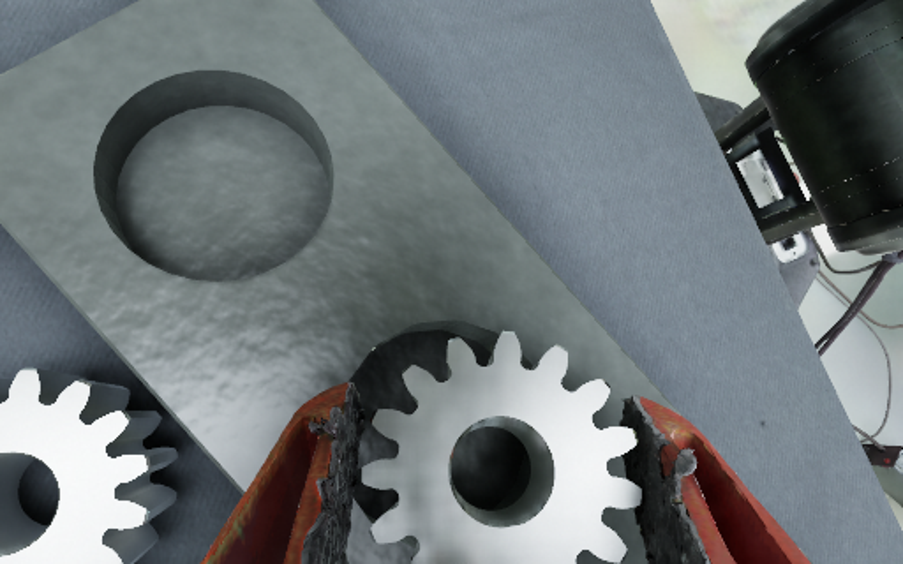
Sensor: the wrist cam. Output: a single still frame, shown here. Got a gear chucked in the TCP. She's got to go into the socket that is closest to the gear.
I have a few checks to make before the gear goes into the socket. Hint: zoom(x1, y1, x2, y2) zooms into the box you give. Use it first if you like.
zoom(290, 94, 760, 564)
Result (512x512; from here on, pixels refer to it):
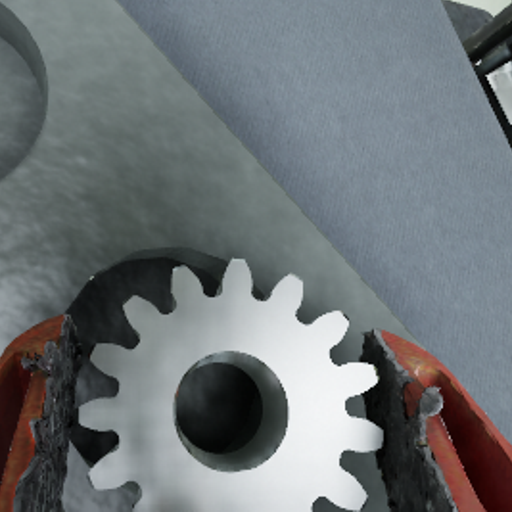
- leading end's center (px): (218, 407)
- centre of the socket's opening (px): (174, 367)
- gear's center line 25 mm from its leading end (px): (231, 410)
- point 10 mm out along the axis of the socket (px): (189, 368)
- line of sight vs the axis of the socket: 14°
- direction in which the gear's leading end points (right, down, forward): [0.00, 0.28, 0.96]
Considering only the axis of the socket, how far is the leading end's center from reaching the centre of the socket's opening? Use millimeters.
Hard to tell when looking along the axis: probably 1 to 14 mm. A side view would settle it.
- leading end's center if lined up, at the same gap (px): (184, 368)
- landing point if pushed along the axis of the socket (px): (206, 404)
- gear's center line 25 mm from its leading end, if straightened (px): (275, 422)
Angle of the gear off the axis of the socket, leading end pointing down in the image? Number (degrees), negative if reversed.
1
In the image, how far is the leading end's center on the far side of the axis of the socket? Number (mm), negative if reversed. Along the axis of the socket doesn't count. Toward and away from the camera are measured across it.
7
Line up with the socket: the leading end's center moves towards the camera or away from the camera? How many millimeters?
towards, 7 mm
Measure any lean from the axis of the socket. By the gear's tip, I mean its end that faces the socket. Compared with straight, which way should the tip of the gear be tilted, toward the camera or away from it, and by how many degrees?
Toward the camera, 15°
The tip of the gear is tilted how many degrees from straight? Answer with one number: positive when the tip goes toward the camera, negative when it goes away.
-15°
